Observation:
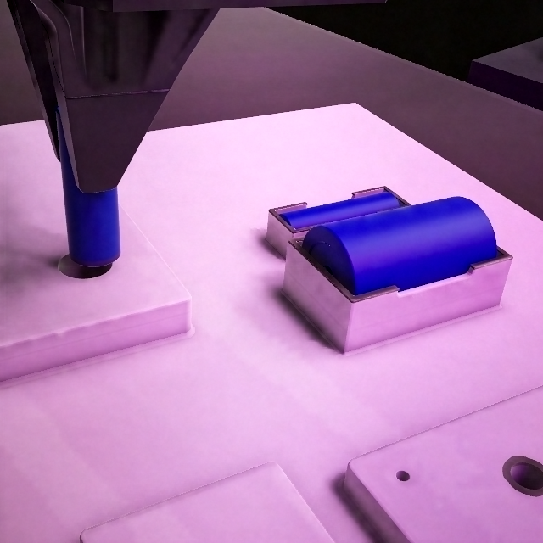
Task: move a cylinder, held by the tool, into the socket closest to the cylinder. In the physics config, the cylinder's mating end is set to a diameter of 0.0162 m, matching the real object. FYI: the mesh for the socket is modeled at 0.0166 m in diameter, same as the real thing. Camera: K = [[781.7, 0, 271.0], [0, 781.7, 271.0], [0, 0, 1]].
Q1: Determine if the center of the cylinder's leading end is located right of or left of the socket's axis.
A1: Right
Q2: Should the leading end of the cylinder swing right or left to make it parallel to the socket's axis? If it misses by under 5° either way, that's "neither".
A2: neither
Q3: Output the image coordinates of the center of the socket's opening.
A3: (85, 263)
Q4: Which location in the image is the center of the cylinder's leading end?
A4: (95, 254)
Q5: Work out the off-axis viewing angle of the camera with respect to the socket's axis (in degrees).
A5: 57°
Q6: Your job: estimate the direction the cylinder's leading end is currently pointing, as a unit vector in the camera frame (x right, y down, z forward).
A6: [-0.07, 0.83, 0.55]
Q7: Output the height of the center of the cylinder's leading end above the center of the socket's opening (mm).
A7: 4.0 mm
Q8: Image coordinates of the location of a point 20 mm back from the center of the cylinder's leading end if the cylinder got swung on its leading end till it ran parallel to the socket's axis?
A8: (92, 198)
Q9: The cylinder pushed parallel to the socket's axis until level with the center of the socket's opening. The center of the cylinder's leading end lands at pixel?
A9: (95, 264)
